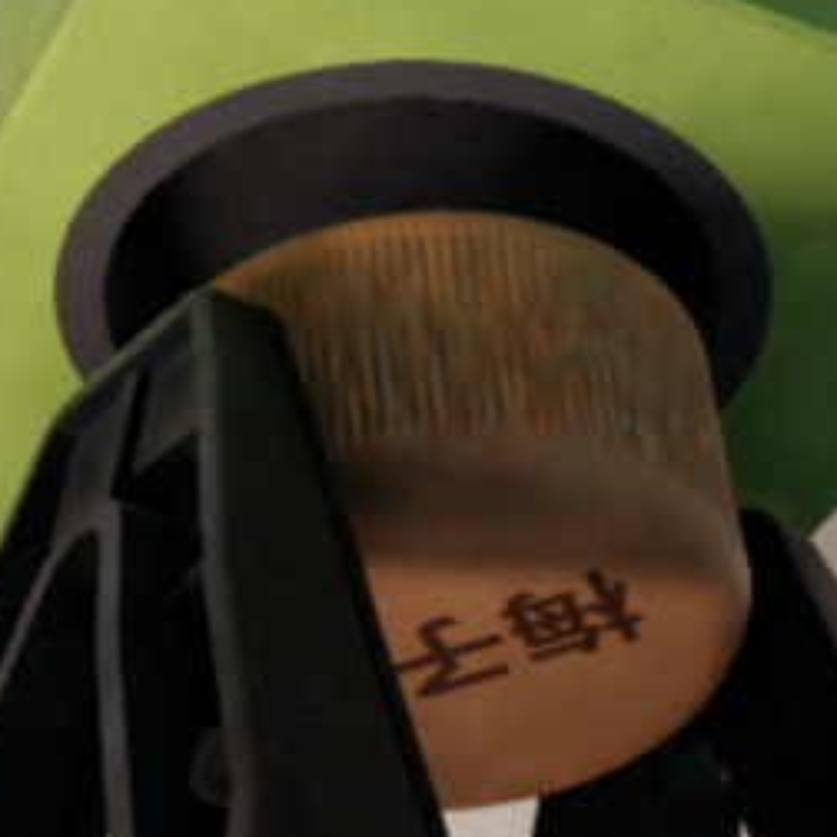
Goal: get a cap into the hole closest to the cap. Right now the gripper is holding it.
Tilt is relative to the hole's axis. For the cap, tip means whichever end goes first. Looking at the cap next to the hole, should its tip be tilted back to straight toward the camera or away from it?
Its tip should be tilted back toward the camera.

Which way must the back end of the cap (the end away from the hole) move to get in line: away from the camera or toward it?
Away from the camera

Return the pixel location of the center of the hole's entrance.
(411, 311)

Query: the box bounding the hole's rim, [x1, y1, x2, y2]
[105, 98, 721, 495]

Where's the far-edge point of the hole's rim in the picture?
(413, 496)

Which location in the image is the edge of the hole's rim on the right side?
(721, 310)

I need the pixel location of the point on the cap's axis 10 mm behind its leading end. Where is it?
(437, 567)

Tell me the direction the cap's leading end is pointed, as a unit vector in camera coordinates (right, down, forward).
[-0.05, -0.65, 0.76]

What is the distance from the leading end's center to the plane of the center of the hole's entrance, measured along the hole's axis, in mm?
5.9

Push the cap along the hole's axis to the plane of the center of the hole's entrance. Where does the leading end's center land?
(417, 318)
